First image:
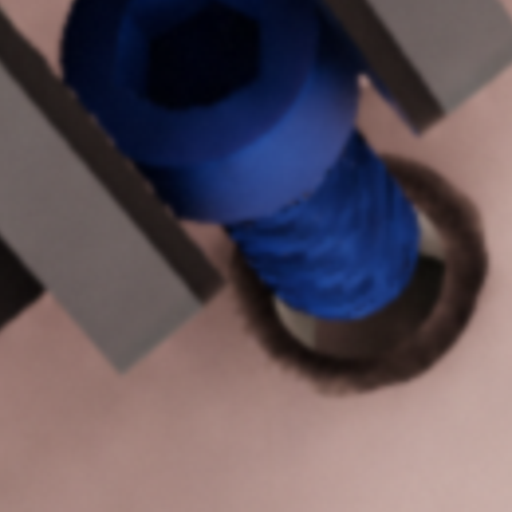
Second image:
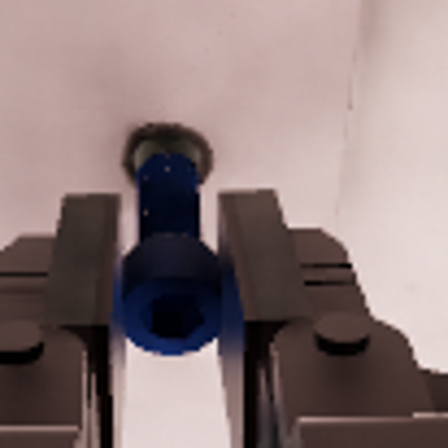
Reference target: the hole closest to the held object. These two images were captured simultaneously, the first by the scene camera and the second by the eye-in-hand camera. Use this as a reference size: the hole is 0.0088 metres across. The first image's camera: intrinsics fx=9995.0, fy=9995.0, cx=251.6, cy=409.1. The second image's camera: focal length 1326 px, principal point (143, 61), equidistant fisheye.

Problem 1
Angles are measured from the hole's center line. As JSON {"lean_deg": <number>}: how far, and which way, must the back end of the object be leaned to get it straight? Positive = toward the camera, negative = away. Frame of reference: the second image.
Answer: {"lean_deg": -2.3}
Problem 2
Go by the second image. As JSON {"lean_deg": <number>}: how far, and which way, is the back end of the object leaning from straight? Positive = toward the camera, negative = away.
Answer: {"lean_deg": 2.3}
